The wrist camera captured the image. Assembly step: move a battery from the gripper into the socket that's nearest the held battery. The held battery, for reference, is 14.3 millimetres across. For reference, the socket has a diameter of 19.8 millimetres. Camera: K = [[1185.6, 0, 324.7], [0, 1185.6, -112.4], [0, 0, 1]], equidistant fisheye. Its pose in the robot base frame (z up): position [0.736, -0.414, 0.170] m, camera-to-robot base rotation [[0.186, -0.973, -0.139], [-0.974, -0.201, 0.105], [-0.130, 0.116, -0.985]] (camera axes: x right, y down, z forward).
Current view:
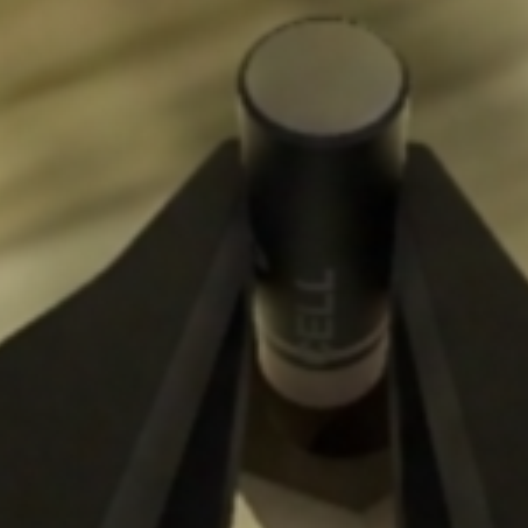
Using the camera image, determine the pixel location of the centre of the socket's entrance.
(349, 382)
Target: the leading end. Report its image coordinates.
(322, 358)
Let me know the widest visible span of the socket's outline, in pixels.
174 px
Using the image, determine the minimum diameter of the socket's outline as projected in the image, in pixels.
144 px
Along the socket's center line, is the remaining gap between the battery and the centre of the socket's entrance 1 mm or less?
yes
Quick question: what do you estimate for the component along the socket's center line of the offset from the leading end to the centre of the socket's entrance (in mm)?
0.8 mm
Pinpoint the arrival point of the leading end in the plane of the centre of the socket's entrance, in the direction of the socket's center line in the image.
(323, 361)
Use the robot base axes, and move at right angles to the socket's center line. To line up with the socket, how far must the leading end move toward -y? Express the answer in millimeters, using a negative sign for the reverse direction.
3.4
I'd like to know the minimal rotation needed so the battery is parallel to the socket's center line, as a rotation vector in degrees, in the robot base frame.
[-7, 1, 10]
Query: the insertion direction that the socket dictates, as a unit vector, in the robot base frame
[-0.82, -0.29, -0.50]
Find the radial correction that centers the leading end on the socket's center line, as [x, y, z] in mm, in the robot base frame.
[-0.4, -3.4, 2.6]
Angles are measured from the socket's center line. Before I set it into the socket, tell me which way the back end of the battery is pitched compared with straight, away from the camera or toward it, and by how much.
Toward the camera by 7°
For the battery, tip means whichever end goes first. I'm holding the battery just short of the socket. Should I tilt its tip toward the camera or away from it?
Toward the camera.
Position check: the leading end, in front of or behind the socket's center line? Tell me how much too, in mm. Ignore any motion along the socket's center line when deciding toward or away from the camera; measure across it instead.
behind, 3.9 mm
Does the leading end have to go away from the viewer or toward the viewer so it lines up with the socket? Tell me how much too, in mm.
toward, 3.9 mm
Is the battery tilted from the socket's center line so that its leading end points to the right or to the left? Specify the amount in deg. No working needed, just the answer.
left, 10°
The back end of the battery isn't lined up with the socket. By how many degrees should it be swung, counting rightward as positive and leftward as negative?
-10°
